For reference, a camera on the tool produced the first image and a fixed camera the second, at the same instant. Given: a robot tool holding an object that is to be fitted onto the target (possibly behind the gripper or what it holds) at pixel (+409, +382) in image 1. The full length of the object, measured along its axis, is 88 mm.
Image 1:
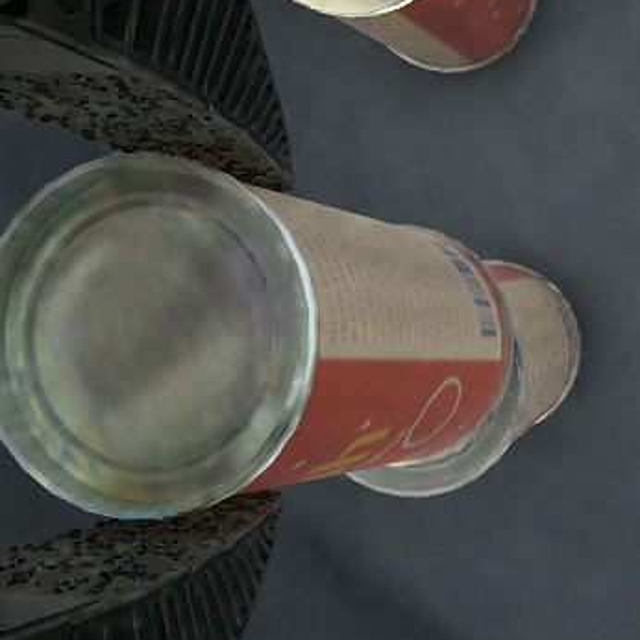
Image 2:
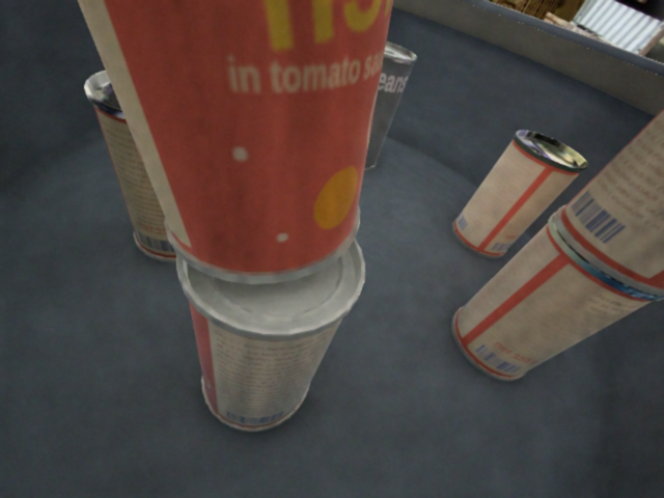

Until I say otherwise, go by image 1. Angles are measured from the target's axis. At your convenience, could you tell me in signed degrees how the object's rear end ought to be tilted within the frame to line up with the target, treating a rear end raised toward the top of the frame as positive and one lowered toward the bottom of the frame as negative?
-8°
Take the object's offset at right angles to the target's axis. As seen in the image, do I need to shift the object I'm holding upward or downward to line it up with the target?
downward
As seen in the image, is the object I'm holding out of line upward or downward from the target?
upward
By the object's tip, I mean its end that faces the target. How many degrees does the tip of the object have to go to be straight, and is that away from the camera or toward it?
5°, away from the camera
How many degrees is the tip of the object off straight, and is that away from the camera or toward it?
5°, toward the camera
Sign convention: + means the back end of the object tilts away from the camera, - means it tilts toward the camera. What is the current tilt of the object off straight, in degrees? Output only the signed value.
+5
